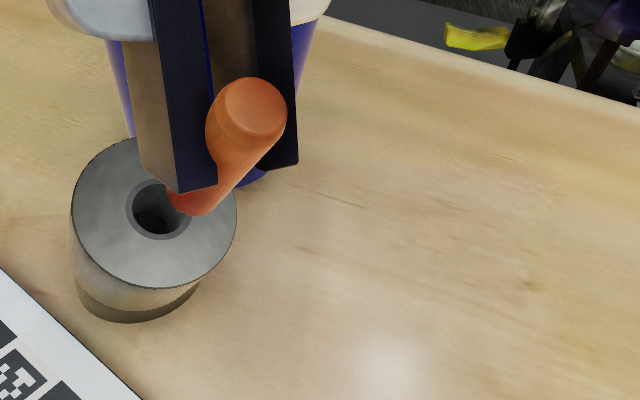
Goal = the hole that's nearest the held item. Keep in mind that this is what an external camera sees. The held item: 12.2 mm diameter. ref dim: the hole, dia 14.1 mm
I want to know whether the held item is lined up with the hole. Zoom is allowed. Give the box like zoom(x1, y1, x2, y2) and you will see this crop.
zoom(100, 50, 330, 280)
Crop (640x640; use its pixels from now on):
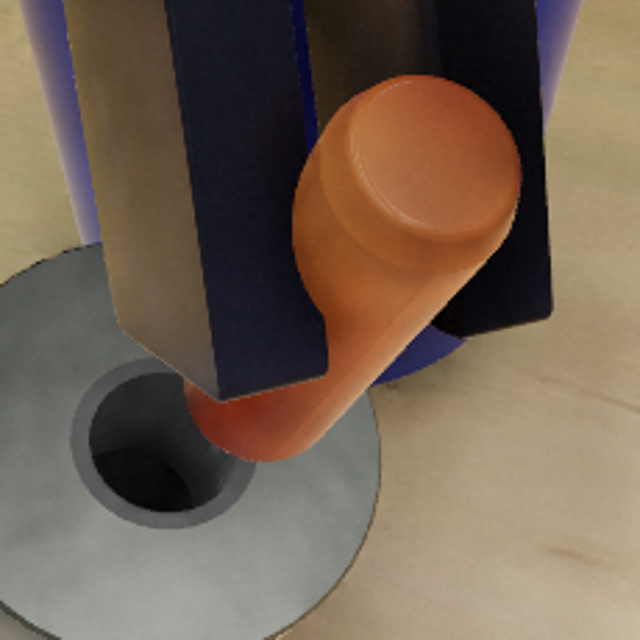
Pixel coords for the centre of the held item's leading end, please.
(259, 392)
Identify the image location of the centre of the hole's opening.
(166, 441)
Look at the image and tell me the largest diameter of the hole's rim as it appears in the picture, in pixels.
153 px
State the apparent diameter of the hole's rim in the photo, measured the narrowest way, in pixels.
138 px
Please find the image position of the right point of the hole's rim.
(241, 452)
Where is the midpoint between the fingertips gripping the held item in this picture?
(334, 318)
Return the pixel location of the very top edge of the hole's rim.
(174, 373)
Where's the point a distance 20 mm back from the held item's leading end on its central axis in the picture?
(327, 300)
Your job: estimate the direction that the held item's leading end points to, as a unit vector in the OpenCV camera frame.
[-0.44, 0.31, 0.84]
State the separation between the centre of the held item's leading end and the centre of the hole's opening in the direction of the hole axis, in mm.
25.7 mm
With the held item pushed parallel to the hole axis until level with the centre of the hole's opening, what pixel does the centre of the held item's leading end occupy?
(196, 483)
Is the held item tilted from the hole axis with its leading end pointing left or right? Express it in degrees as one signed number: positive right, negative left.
0
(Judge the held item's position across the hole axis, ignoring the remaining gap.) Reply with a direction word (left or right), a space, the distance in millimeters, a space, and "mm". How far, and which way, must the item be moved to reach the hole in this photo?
left 3.2 mm
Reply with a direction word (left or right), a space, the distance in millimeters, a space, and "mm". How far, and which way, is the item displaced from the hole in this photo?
right 3.2 mm
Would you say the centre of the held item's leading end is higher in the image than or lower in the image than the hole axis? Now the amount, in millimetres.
Lower, 3.7 mm
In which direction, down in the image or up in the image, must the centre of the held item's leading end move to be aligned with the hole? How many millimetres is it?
Up, 3.7 mm
